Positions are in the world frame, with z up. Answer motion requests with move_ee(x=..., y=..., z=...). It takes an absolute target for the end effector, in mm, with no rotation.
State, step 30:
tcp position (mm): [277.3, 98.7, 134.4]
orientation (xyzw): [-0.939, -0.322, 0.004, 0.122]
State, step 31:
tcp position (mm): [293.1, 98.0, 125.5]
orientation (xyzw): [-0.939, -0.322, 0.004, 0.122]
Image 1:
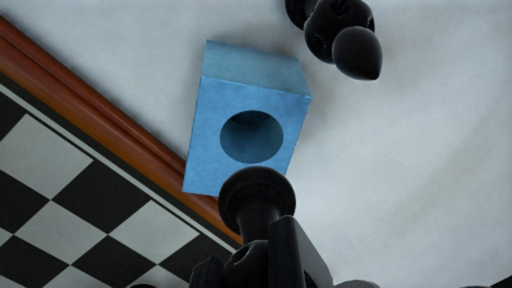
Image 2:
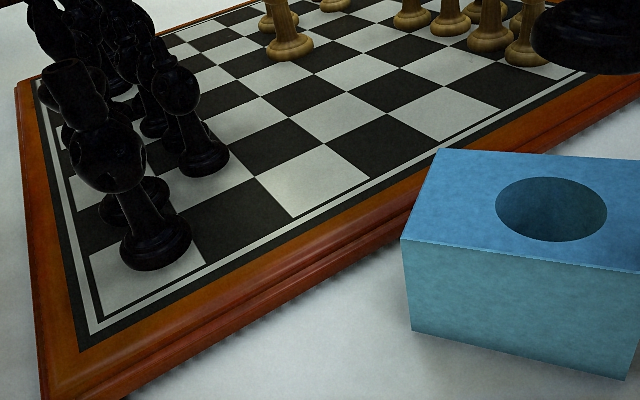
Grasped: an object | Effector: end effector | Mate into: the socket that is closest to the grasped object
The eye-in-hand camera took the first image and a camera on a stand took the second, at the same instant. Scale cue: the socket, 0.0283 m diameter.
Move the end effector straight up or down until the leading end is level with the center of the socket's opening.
move_ee(x=293.1, y=98.0, z=81.0)
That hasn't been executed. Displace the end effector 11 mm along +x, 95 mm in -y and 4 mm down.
move_ee(x=304.1, y=3.0, z=121.5)
